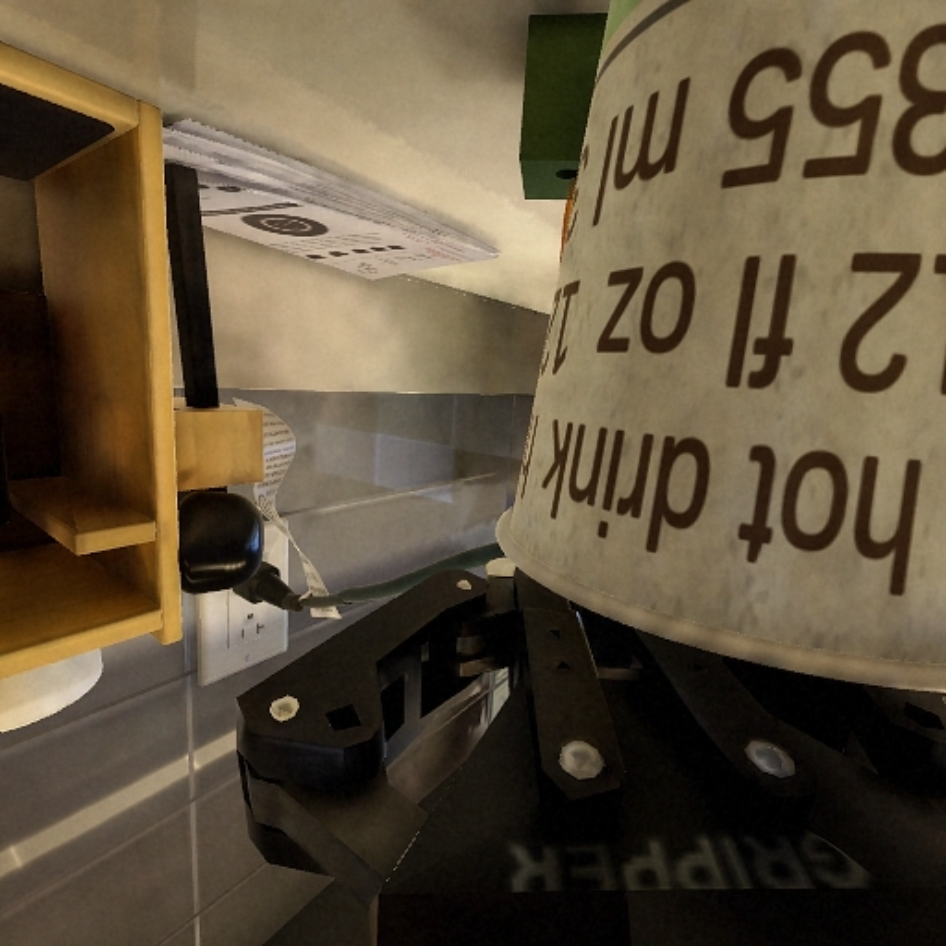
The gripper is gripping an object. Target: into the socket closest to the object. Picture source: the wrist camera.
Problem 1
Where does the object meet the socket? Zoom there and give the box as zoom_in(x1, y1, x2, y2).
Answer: zoom_in(490, 80, 680, 270)
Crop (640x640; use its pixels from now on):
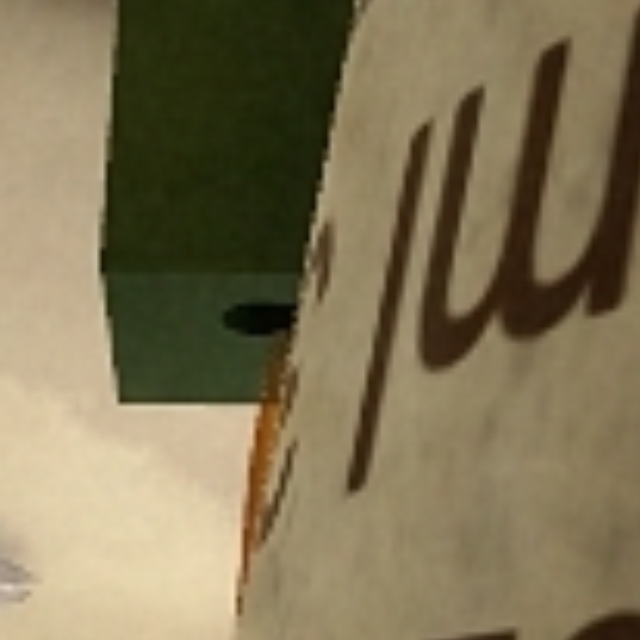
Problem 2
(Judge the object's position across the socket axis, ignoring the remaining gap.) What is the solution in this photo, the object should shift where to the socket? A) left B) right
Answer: A
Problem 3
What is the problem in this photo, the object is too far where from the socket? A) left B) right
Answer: B
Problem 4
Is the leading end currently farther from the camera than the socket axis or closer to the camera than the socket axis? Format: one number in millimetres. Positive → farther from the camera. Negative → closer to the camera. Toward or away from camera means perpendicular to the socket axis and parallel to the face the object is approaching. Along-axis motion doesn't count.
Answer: -1.8
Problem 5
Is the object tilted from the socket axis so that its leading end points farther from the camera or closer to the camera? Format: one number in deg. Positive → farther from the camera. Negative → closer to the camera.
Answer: -6
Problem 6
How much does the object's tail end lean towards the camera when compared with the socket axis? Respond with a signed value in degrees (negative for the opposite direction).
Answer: -6
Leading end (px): (296, 332)
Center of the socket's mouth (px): (264, 318)
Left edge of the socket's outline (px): (220, 318)
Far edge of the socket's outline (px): (263, 335)
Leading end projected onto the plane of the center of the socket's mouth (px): (298, 309)
